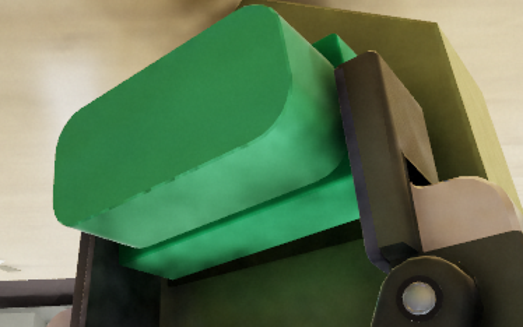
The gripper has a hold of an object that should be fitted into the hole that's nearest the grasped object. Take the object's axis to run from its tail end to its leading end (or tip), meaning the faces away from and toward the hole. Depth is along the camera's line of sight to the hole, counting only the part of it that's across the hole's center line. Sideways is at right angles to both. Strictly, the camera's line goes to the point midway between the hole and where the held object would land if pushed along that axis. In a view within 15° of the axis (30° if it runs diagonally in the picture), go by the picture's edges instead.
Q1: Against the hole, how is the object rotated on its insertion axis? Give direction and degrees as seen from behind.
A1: Anticlockwise 2°

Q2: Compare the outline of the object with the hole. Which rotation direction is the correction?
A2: Clockwise

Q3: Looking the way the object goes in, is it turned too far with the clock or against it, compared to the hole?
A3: Against it

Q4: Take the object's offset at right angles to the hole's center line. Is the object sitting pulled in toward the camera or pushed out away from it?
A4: Pulled in toward the camera, 1.7 mm.

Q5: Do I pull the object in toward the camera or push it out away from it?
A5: Push it out away from the camera, 1.7 mm.

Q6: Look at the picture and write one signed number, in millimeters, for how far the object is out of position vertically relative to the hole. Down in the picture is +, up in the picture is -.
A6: -2.8 mm

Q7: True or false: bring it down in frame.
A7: True

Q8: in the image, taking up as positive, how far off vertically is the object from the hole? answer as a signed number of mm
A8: +2.8 mm
